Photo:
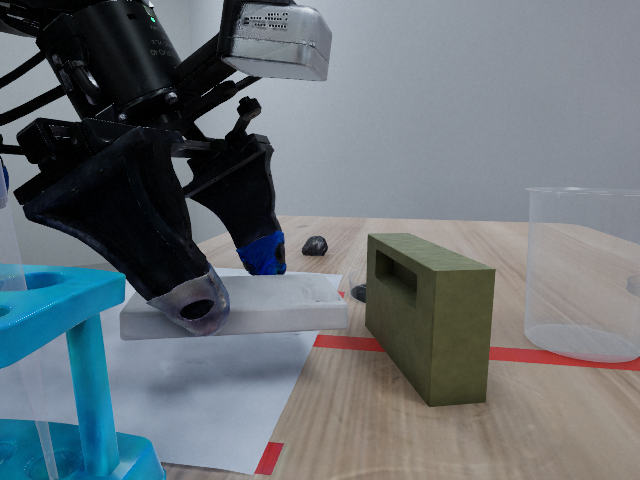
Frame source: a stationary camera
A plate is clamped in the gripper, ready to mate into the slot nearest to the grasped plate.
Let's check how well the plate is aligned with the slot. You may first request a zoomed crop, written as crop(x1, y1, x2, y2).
crop(40, 90, 430, 480)
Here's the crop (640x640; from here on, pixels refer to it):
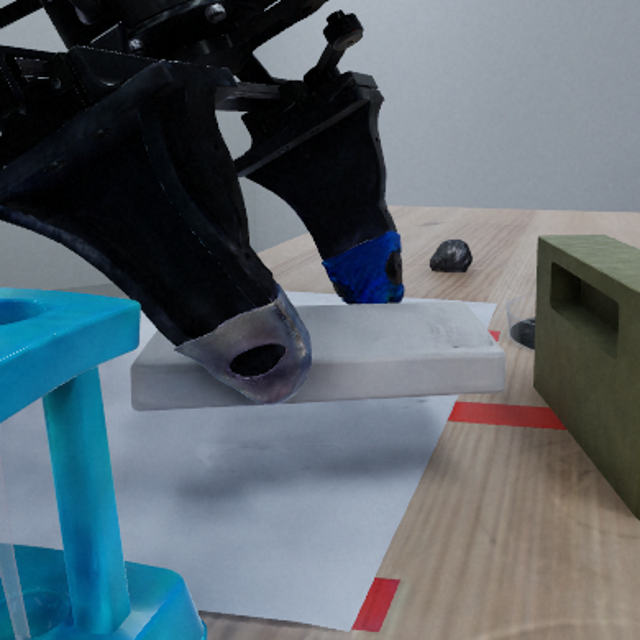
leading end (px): (485, 341)
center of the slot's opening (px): (580, 304)
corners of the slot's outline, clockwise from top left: (551, 260), (619, 302), (616, 361), (550, 306)
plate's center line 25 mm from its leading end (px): (408, 344)
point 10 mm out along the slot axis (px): (551, 305)
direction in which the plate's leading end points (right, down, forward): [0.98, -0.01, 0.18]
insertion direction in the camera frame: [0.98, -0.02, 0.17]
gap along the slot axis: 32.2 mm
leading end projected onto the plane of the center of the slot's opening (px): (580, 338)
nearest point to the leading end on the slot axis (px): (484, 308)
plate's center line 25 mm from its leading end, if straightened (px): (408, 344)
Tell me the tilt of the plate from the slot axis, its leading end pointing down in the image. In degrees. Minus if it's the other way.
0
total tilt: 0°
